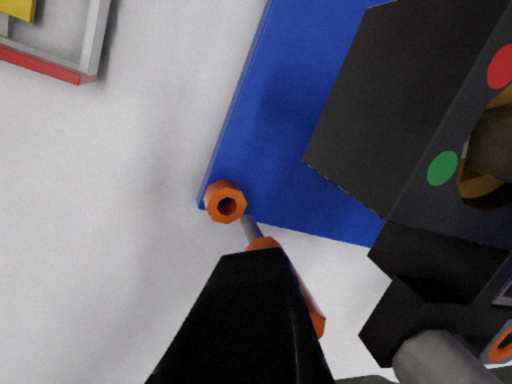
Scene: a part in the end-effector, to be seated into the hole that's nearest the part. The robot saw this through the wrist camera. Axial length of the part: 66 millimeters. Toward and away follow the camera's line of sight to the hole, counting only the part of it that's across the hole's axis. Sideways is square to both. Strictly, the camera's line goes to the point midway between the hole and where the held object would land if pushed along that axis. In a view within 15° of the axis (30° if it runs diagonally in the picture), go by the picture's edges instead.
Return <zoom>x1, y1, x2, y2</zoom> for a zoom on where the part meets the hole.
<zoom>190, 170, 290, 270</zoom>
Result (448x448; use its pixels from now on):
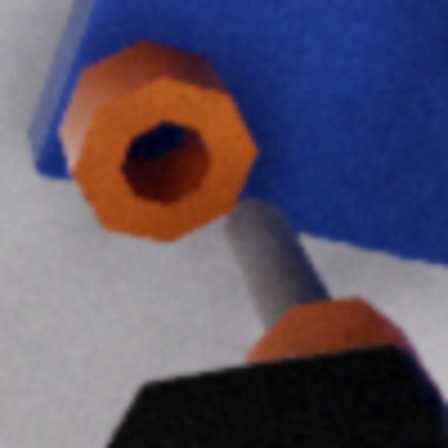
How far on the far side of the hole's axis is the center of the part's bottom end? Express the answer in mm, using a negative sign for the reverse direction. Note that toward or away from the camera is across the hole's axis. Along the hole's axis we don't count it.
2.2
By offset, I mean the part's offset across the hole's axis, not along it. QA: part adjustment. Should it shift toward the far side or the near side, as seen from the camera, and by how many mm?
Near side, 2.2 mm
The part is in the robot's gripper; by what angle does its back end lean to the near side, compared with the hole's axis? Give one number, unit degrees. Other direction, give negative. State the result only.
1
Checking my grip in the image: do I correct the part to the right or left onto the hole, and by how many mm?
Left, 5.6 mm
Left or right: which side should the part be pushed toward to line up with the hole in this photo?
left
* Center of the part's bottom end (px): [246, 212]
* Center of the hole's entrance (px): [166, 163]
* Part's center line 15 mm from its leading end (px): [283, 286]
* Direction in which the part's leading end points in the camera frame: [-0.27, -0.39, 0.88]
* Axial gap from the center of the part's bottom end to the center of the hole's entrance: 13.1 mm
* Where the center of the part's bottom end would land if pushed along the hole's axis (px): [217, 157]
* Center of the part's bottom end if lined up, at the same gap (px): [190, 219]
